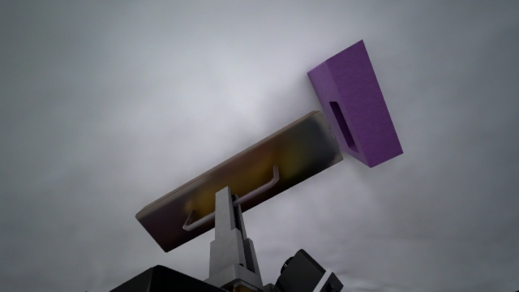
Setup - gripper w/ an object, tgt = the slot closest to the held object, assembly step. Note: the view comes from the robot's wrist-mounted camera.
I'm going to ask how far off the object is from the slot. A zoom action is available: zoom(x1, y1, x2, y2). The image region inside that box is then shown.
zoom(210, 0, 500, 290)
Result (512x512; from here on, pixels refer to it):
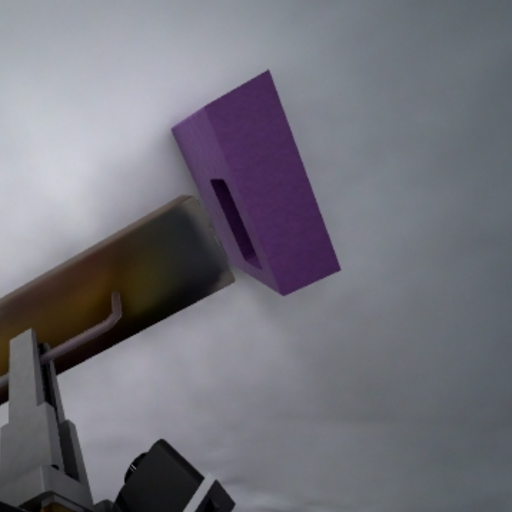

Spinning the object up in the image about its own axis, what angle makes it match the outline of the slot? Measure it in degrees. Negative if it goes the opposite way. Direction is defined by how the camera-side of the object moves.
0

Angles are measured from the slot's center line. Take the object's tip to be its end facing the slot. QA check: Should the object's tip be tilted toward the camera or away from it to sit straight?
The tip should be tilted 2° toward the camera.

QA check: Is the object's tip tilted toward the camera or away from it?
The tip is tilted 2° away from the camera.

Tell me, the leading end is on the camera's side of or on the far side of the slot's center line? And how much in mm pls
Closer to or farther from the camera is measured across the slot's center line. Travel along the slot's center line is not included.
Unclear from this view: probably between 9.0 mm to the camera's side and 2.0 mm to the far side. I'd look again from closer, or from another side.

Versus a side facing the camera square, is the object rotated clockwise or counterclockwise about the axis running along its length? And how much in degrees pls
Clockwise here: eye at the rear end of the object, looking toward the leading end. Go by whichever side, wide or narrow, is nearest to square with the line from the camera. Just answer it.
clockwise, 20°

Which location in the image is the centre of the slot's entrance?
(235,224)

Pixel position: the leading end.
(210,236)

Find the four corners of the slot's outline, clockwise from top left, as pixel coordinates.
(209,179), (224,179), (263,271), (245,261)

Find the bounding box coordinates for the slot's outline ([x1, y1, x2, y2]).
[209, 179, 263, 271]

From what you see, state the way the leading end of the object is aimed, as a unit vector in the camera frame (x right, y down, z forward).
[0.87, -0.49, -0.10]

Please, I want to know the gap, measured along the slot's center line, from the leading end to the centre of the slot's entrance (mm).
18.1 mm

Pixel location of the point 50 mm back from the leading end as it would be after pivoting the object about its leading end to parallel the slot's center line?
(135,274)

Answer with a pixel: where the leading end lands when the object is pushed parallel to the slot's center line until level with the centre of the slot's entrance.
(239,222)

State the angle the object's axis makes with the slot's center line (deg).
3°
